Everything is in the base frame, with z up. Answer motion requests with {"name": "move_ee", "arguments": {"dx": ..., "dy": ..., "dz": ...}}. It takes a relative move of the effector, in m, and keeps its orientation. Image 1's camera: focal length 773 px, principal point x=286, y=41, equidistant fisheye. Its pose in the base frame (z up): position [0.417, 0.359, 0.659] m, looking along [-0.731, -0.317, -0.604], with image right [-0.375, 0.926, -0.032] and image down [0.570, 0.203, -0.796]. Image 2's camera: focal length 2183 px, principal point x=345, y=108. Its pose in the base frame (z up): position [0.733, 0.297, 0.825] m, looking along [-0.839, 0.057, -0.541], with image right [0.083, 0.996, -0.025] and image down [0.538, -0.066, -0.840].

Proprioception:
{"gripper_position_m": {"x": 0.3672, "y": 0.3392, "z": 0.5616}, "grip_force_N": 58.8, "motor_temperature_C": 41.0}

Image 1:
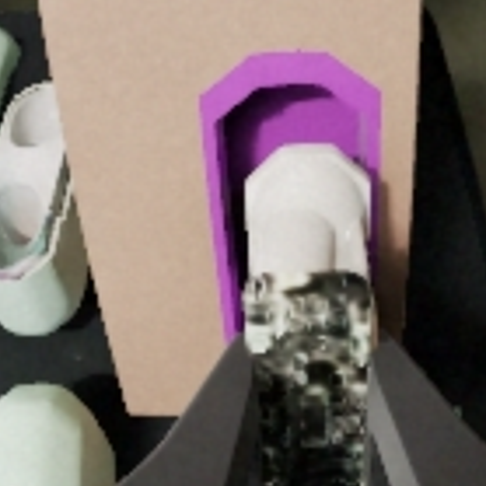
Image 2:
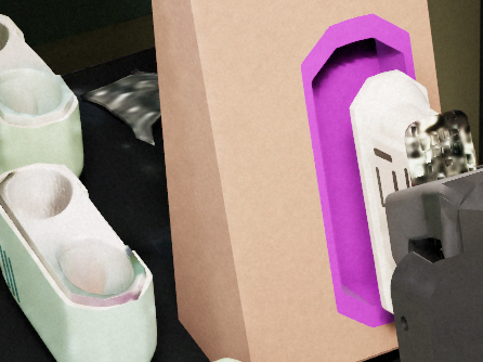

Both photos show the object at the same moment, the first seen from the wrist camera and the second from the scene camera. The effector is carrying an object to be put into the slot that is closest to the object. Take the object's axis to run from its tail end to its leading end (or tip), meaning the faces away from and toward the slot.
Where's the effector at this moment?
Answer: {"x": 0.3672, "y": 0.3392, "z": 0.5616}

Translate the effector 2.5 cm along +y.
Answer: {"name": "move_ee", "arguments": {"dx": 0.0000, "dy": 0.0250, "dz": 0.0000}}

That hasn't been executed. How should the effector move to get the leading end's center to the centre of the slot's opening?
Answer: {"name": "move_ee", "arguments": {"dx": -0.0076, "dy": -0.0052, "dz": 0.0012}}
